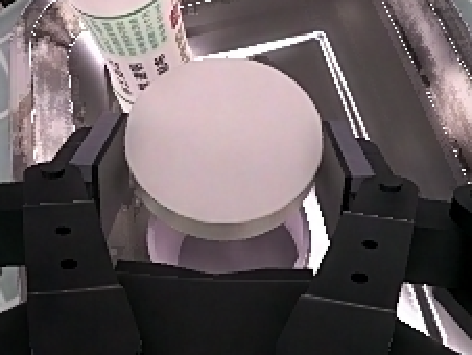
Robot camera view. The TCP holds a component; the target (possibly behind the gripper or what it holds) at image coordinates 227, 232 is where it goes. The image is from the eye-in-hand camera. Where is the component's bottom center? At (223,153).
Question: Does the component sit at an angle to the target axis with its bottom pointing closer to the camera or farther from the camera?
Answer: closer

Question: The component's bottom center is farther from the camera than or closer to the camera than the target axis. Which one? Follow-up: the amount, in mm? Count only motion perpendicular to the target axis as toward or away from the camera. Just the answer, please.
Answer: 20 mm farther

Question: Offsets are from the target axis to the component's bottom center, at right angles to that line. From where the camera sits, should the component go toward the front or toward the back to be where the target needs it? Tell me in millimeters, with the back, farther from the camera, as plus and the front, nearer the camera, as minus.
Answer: -20 mm

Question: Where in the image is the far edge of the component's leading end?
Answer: (201,81)

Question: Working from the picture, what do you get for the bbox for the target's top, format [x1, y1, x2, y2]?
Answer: [147, 158, 309, 310]

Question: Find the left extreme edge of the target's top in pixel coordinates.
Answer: (148,251)

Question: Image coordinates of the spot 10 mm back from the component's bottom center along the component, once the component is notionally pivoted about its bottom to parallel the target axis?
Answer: (220,139)

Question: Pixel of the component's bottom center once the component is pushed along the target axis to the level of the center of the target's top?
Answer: (226,165)

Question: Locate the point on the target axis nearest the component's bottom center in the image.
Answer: (224,223)

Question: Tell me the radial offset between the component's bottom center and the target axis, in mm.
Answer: 20
